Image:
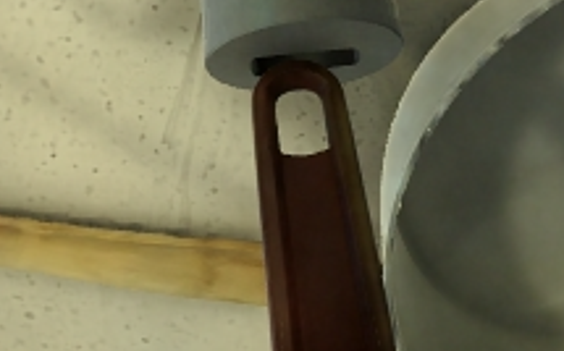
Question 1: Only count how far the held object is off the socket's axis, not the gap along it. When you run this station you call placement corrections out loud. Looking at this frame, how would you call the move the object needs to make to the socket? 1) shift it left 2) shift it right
2
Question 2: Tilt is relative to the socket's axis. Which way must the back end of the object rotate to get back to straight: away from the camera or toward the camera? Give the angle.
Away from the camera, 14.2°
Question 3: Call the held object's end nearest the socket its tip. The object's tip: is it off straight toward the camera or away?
Away, by 14.2°.
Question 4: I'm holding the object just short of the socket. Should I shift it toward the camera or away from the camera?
I should shift it away from the camera.
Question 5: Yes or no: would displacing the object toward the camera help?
No
